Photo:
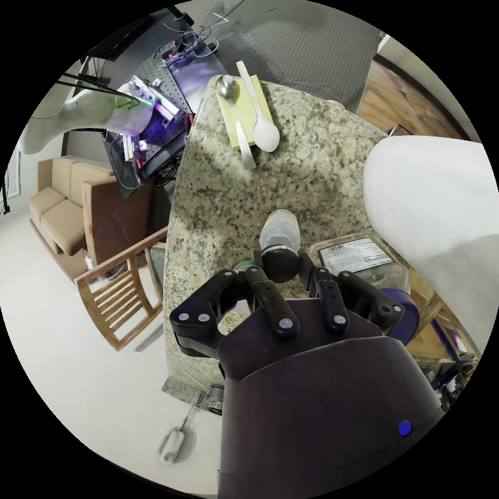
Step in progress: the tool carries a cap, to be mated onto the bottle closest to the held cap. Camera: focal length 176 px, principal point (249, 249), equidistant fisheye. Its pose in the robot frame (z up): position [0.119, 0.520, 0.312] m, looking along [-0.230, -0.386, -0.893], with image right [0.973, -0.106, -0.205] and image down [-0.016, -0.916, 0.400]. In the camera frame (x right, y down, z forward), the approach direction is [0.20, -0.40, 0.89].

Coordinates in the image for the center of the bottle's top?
(278, 249)

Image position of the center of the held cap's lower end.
(278, 259)

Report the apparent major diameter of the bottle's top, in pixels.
29 px

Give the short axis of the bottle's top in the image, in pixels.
27 px

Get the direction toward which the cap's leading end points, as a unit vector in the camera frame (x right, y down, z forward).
[0.03, -0.55, 0.83]

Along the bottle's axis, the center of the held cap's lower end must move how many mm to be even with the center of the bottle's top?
Unclear from this far: roughly 2 to 22 mm. A closer look would settle it.

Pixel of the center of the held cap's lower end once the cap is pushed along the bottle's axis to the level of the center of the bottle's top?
(279, 251)

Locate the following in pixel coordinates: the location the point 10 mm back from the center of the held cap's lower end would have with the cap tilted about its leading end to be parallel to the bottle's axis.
(277, 264)

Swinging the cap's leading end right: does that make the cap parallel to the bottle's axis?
yes

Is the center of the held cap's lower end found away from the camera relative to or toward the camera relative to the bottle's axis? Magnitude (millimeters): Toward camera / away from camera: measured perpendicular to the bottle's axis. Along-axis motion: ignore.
away, 2.8 mm

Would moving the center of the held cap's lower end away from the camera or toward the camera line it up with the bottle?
toward

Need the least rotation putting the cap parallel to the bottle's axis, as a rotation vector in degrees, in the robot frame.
[-11, -9, 0]

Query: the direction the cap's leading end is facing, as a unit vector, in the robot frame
[-0.16, 0.18, -0.97]

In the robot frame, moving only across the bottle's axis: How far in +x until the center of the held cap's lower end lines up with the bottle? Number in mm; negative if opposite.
-0.2
